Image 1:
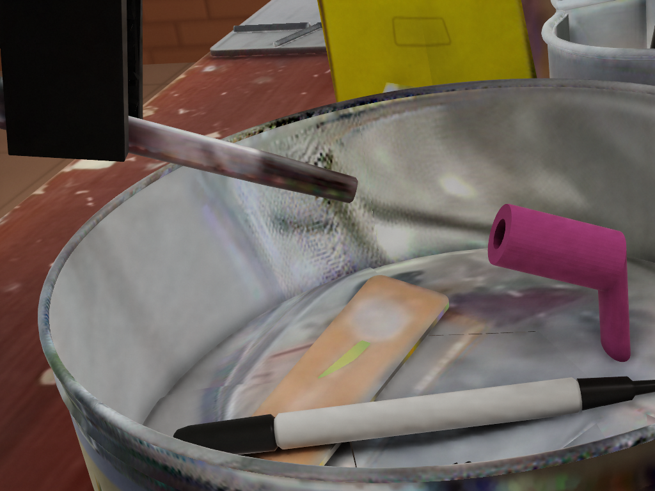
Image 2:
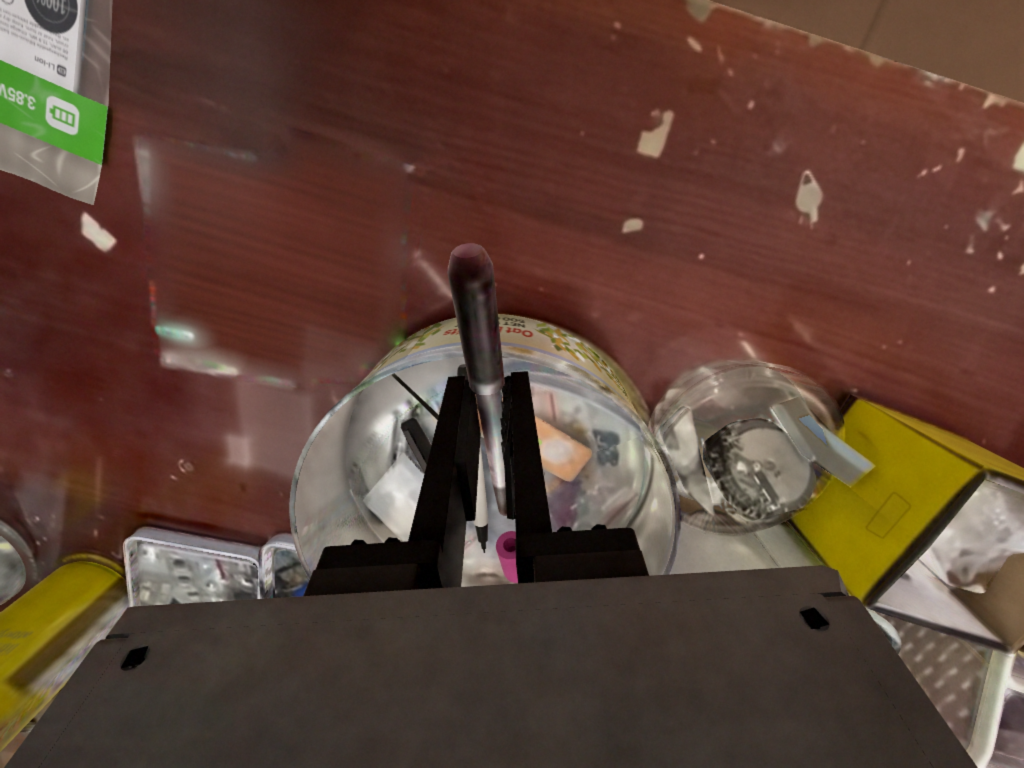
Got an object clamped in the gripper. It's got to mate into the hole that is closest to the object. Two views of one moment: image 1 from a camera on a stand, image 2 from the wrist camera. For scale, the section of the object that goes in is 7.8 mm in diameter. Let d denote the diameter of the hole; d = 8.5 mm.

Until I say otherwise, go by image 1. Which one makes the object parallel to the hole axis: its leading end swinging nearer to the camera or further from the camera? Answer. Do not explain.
further
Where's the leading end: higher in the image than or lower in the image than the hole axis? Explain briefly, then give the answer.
Leading end at (355, 190), hole at (499, 234)
Gap along the axis ≈ 40.8 mm
Pushed straight in, it lands at (499, 225)
Its miss has a component of 7.9 px toward the top of the picture
Scale that way ≈ 3.71 px/mm
Offset = 7.9 / 3.71 = 2.1 mm
Answer: higher
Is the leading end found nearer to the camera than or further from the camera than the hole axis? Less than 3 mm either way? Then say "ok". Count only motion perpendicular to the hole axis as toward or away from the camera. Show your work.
Image 1: leading end at (355, 190), hole at (499, 234)
Image 2: leading end at (505, 510), hole at (510, 544)
Let g be the gap along the axis, d the offset away from image 1's camera, and s the offset downward in image 1
s ≈ -2.1 mm
In image 1 it looks 39.4 mm out along the axis: 0.95 g + 0.3 d = 39.4
In image 2 it looks 2.2 mm across the axis (right is positive): 0.99 d - 0.16 s = 2.2
Solving: g = 40.9 mm, d = 1.9 mm
Answer: ok
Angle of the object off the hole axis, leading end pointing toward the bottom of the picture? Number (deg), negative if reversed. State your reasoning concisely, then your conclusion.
Leading end at (355, 190)
50 mm back along its center line: (169, 144)
If it were straight, that would be at (168, 145)
The difference has a component of 1.2 px toward the top of the picture
At about 3.88 px/mm, that's 1.2 / 3.88 = 0.3 mm
Its back end leans asin(0.3 / 50) = 0° that way
Answer: 0
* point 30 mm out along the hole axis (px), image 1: (393, 208)
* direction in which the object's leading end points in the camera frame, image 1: [0.97, 0.23, 0.11]
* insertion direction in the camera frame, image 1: [0.96, 0.22, 0.16]
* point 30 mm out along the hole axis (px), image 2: (503, 518)
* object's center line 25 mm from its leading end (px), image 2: (501, 482)
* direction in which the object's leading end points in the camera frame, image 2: [0.07, 0.71, 0.70]
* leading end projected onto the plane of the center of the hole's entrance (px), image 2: (515, 546)
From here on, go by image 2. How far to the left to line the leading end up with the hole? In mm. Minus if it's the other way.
2.2
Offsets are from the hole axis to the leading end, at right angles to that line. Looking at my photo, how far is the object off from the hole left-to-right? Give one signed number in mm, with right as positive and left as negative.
+2.2 mm
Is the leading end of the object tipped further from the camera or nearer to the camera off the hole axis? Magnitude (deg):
0°
